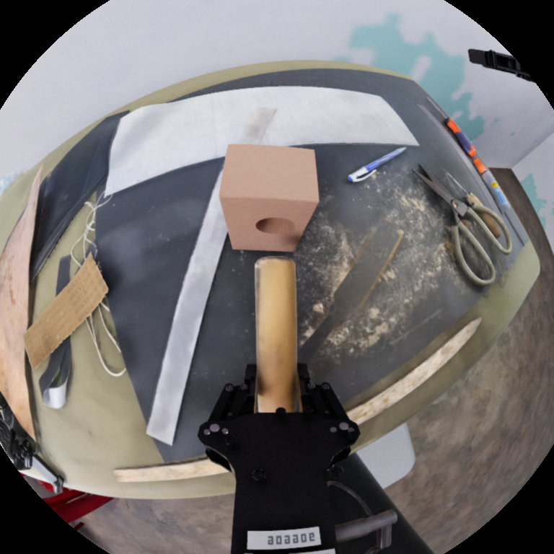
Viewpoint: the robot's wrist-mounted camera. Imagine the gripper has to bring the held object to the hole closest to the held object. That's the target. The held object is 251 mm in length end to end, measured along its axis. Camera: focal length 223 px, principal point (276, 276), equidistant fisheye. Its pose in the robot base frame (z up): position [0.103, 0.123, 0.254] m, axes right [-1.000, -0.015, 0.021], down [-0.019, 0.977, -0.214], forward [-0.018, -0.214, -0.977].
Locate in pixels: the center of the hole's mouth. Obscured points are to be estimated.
(275, 226)

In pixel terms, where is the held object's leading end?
(275, 259)

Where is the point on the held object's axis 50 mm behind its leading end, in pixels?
(275, 323)

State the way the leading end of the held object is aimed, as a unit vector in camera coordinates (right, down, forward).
[-0.01, -0.99, 0.14]

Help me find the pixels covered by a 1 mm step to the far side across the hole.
0.5

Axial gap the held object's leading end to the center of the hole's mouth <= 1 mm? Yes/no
No

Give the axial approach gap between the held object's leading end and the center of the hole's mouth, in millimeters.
29 mm

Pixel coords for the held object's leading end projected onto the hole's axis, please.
(274, 259)

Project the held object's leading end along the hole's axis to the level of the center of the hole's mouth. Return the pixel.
(275, 226)

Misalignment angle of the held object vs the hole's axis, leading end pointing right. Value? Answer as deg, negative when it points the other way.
-1

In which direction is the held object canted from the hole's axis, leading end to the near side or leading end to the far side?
Near side

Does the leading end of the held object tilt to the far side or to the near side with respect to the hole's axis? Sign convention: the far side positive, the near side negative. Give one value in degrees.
-4

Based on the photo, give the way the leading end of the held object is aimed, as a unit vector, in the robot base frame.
[0.03, -1.00, 0.08]

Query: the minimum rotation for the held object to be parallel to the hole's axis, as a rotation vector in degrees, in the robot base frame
[4, 0, -1]
